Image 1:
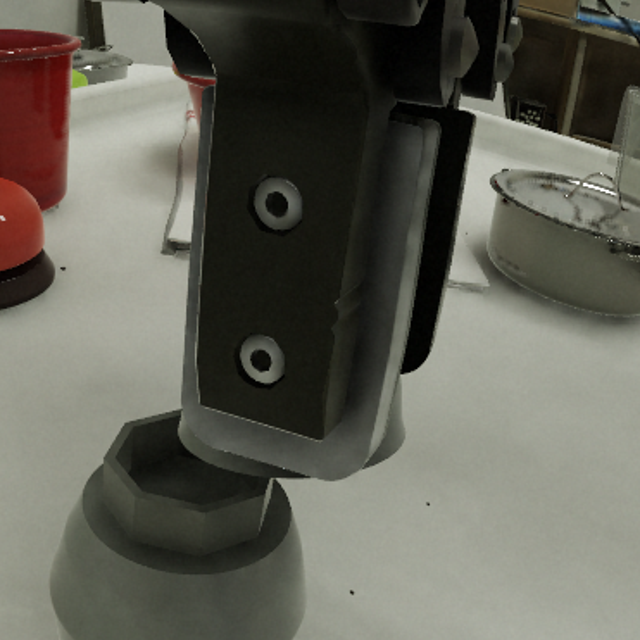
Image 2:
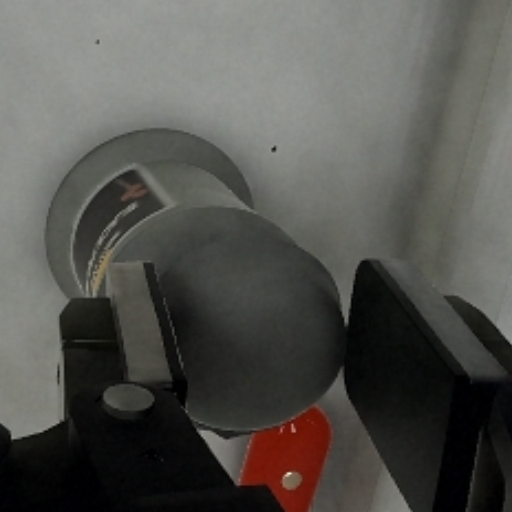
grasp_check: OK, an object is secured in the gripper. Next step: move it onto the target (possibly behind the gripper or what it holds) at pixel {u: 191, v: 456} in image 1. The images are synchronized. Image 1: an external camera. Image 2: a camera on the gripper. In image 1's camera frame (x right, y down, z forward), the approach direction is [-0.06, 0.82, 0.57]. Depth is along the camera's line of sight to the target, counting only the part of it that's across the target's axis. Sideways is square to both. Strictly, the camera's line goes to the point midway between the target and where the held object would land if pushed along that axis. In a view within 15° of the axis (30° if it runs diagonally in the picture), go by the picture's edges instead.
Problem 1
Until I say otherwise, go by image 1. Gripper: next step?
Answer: Tilt the object's tail end 8.0 deg right and 8.9 deg to the near side, pivoting on its leading end. Move the object 12.7 mm left. Then push it straight on.
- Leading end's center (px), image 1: (291, 426)
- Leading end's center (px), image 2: (239, 323)
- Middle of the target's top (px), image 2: (244, 373)
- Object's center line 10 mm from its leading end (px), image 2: (252, 363)
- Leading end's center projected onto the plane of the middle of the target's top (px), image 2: (226, 304)
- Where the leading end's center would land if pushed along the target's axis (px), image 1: (284, 470)
